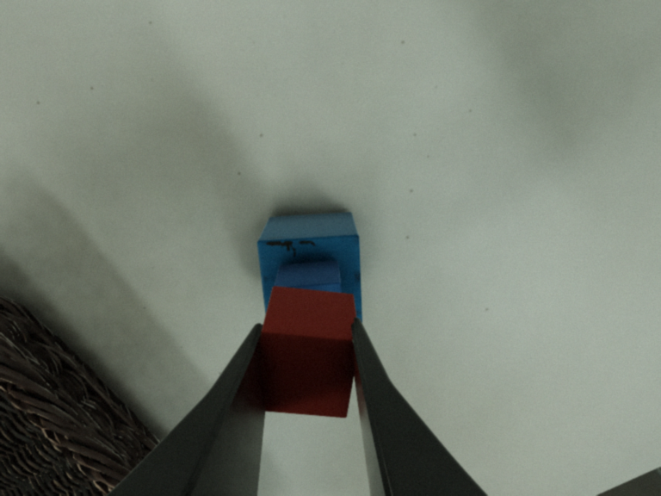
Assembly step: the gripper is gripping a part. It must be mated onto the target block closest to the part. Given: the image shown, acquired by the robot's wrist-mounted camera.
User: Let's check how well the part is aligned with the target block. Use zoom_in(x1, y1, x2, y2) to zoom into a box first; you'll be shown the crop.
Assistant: zoom_in(180, 160, 450, 430)
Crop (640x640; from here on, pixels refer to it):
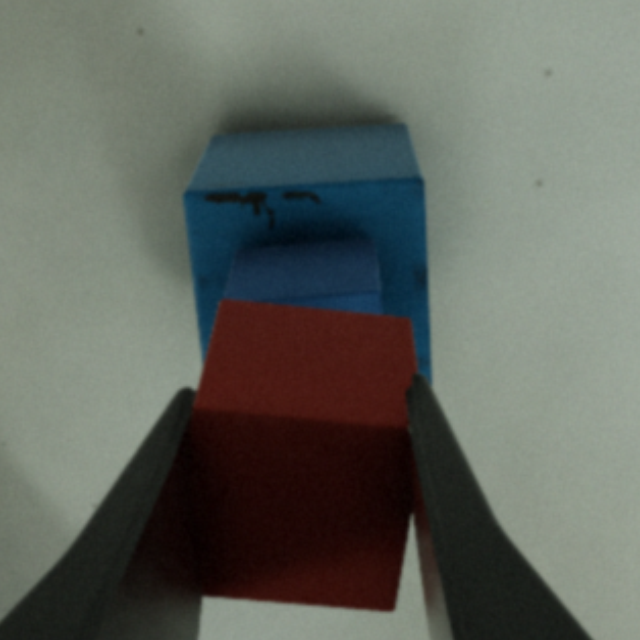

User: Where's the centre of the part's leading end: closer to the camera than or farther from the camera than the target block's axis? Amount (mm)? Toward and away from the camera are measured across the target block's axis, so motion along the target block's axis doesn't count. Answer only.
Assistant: closer, 12.4 mm

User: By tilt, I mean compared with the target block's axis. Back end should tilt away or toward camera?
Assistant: toward

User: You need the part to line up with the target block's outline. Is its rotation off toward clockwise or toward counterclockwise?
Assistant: It's off toward clockwise.

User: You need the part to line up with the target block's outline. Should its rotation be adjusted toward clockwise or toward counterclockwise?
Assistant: It should be adjusted toward counterclockwise.

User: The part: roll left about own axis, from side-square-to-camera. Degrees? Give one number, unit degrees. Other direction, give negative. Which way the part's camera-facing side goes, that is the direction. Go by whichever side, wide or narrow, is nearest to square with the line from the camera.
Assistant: -3

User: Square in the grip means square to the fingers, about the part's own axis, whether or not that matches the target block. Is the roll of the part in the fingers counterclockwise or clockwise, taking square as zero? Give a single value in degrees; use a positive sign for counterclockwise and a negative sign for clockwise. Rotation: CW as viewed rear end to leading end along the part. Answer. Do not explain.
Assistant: -10
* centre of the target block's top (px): [308, 370]
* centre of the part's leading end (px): [306, 390]
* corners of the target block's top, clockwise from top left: [219, 303], [381, 290], [392, 434], [238, 446]
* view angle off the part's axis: 33°
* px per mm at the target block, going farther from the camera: 4.8
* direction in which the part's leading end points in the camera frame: [-0.01, -0.38, 0.93]
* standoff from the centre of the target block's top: 30.2 mm
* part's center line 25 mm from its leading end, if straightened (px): [300, 485]
